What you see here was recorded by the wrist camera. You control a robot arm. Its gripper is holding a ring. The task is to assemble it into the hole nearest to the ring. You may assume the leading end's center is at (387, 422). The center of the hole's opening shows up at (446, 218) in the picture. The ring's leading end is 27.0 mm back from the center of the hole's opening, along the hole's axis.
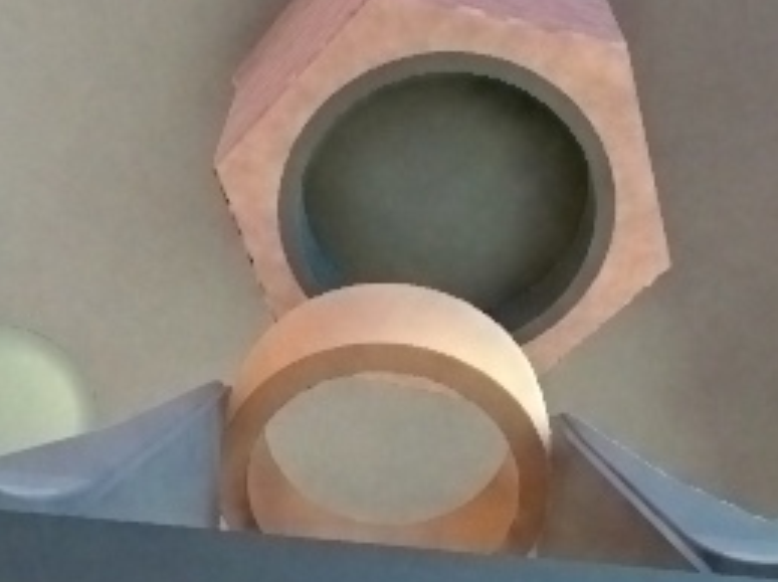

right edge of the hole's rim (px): (595, 216)
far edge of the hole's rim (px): (445, 347)
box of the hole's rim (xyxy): [297, 72, 596, 347]
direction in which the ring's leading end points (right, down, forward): [0.04, -0.53, 0.85]
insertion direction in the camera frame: [0.02, -0.57, 0.82]
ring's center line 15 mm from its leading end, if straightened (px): (385, 492)
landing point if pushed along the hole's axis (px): (390, 321)
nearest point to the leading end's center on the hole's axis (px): (451, 312)
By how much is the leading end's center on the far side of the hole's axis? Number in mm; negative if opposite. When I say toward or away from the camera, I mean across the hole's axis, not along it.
16.4
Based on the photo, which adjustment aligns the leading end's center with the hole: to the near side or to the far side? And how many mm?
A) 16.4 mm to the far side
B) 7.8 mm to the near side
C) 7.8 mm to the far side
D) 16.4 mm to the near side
D
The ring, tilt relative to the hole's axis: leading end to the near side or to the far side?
far side
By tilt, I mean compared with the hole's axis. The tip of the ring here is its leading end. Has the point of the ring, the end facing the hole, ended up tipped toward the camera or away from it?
Away from it
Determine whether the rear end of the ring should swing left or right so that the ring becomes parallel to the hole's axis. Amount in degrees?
right, 1.2°
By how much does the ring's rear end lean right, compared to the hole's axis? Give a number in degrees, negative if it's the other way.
-1.2
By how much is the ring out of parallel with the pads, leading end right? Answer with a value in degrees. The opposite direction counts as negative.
0.0
